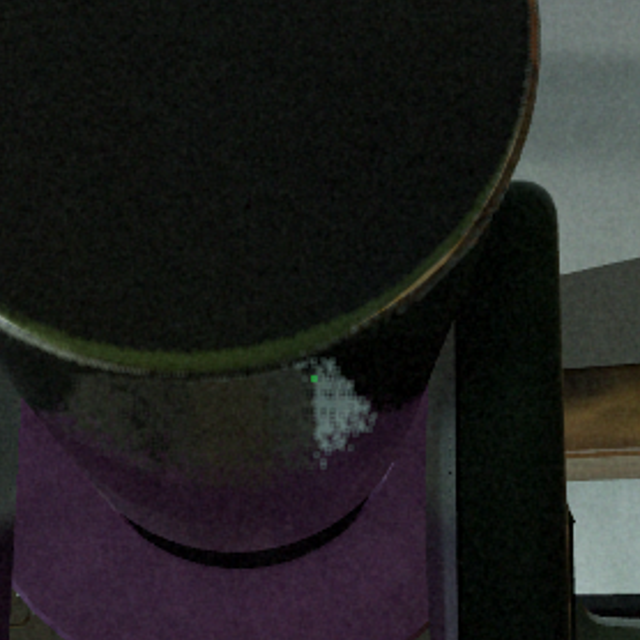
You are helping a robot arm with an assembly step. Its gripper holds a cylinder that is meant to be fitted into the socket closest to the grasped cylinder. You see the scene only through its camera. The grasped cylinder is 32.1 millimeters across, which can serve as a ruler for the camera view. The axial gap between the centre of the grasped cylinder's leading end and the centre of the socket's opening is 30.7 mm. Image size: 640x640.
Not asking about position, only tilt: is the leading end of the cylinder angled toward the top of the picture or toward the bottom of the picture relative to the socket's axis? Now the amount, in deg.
Down, 3 degrees
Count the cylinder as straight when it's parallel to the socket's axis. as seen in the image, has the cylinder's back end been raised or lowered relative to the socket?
it's been raised.
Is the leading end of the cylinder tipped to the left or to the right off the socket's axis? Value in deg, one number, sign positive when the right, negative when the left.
1
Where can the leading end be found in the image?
(235, 370)
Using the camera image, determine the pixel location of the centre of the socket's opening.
(239, 404)
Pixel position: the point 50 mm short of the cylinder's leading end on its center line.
(213, 217)
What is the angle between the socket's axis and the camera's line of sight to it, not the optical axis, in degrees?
7 degrees
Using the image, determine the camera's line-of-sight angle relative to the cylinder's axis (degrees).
11 degrees
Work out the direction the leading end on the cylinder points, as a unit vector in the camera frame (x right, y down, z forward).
[0.03, 0.19, 0.98]
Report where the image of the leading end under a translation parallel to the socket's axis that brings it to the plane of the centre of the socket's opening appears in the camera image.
(237, 410)
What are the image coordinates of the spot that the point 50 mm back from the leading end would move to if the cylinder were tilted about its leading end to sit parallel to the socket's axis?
(229, 261)
